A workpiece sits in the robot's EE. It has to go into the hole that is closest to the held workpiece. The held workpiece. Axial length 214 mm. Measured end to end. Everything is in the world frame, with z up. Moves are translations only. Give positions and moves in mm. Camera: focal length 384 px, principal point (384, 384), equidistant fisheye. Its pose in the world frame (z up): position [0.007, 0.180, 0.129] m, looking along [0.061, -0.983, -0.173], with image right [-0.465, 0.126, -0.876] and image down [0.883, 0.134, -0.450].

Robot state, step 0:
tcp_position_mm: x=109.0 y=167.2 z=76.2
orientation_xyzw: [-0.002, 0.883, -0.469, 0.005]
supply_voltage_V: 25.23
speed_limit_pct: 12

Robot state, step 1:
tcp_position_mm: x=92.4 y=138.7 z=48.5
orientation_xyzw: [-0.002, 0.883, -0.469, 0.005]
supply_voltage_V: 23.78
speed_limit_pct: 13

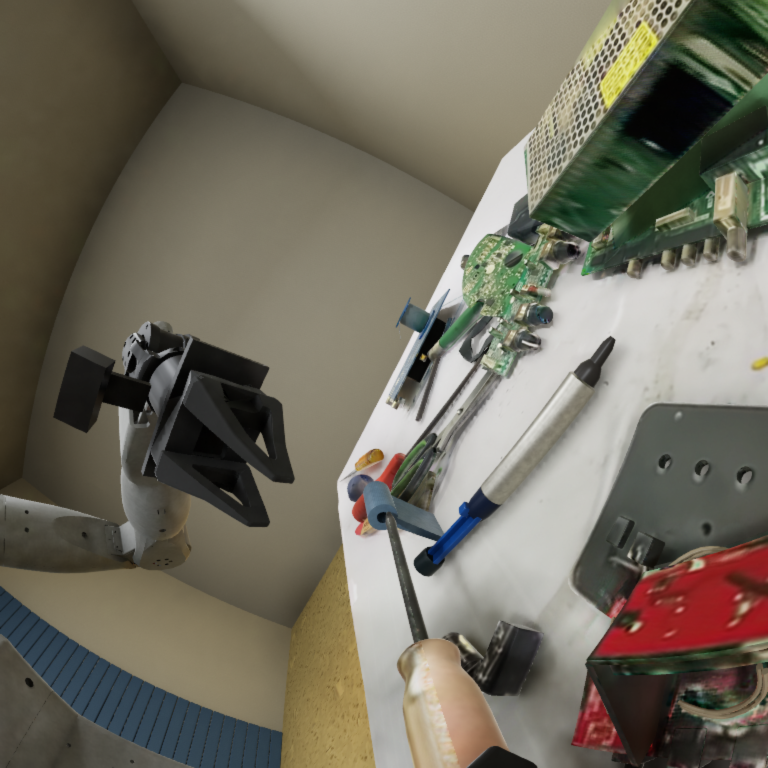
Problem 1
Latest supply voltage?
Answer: 23.78 V

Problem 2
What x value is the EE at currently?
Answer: 92.4 mm

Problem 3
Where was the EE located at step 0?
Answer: x=109.0 y=167.2 z=76.2
